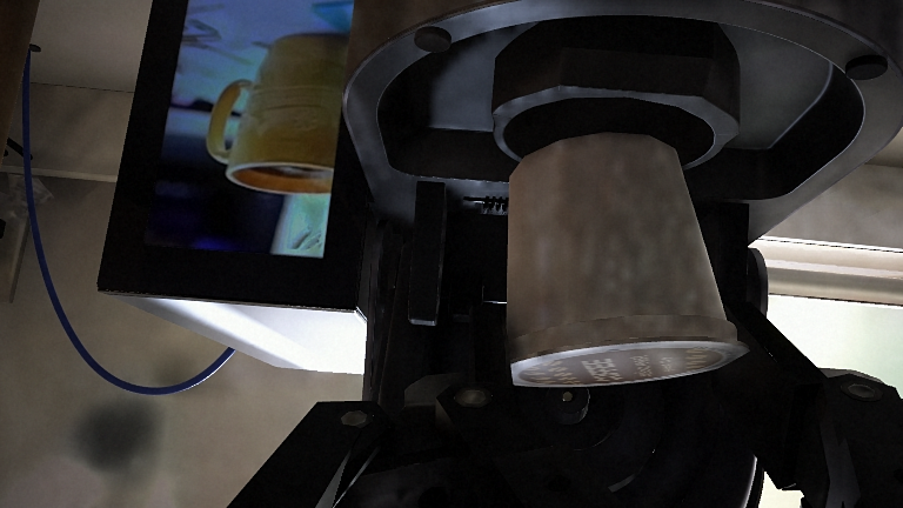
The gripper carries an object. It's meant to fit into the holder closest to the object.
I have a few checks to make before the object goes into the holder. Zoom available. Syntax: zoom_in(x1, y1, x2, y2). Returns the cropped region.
zoom_in(220, 0, 710, 490)
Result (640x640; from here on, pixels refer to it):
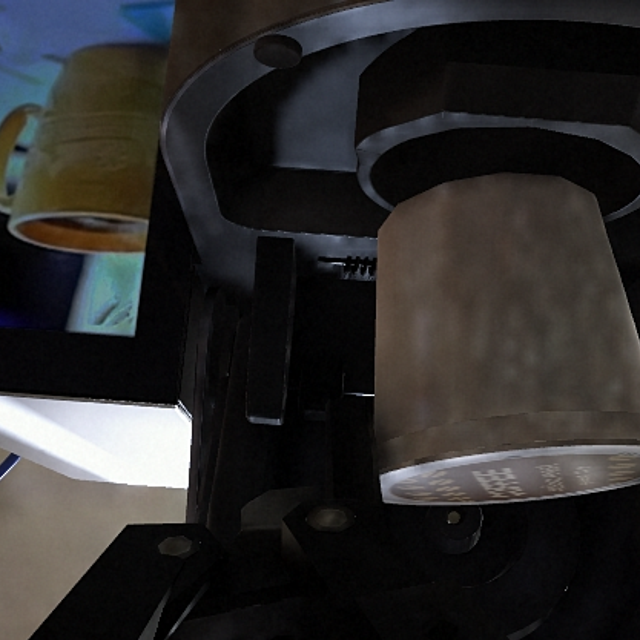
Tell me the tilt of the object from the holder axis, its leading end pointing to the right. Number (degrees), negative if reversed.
-9
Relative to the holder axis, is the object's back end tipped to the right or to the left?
right
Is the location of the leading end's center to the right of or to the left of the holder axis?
left
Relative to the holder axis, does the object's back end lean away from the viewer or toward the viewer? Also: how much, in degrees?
toward, 2°
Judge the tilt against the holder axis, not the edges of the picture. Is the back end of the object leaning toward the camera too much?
Yes
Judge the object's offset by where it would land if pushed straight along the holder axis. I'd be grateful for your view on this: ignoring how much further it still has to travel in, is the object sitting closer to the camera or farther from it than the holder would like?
closer
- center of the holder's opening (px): (504, 182)
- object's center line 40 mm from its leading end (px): (517, 453)
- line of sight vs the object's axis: 67°
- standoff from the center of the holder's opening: 7.6 mm
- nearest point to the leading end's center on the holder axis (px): (502, 223)
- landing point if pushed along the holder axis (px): (488, 178)
